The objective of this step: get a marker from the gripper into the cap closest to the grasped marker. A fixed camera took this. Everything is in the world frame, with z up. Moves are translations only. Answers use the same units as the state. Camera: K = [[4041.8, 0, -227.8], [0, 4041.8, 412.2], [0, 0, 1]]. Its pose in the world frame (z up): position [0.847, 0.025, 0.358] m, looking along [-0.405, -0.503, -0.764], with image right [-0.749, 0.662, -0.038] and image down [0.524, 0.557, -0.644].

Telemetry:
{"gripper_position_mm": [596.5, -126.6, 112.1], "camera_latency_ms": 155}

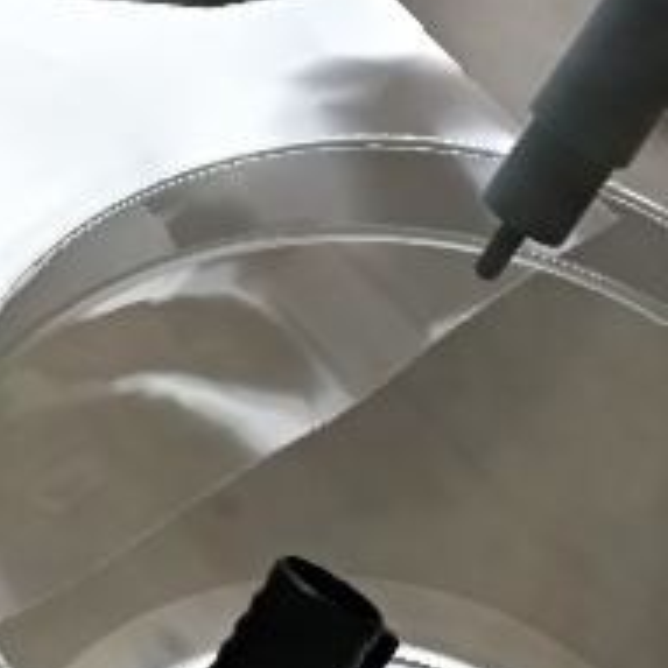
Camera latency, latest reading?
155 ms

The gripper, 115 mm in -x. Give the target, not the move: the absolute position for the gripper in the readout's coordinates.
[481.5, -126.6, 112.1]
